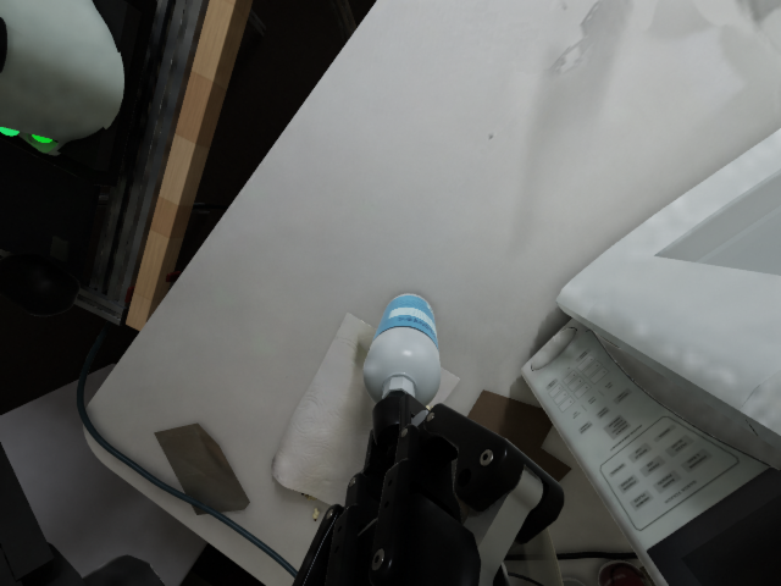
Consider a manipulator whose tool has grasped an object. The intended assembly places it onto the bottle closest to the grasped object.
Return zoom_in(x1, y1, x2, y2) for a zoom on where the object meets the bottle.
zoom_in(340, 360, 470, 490)
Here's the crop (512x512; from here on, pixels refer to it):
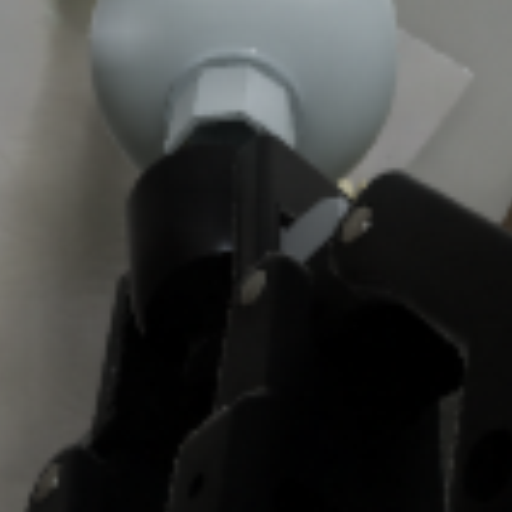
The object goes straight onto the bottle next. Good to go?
Not yet. Swing the object's back end 14° left and 7° toward the camera, pivoting on its leading end. Move the object 3 mm right and 2 mm toward the camera. Then guide it straight on.
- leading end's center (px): (206, 206)
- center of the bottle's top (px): (228, 168)
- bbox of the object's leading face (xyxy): [123, 138, 287, 270]
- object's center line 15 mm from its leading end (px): (218, 276)
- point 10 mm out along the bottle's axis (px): (223, 203)
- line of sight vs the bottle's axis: 33°
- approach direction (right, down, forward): [0.10, -0.23, 0.97]
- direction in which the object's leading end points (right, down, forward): [-0.13, -0.36, 0.92]
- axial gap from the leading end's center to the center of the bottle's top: 9 mm
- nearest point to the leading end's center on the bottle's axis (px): (224, 198)
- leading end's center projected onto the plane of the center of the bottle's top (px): (210, 175)
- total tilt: 15°
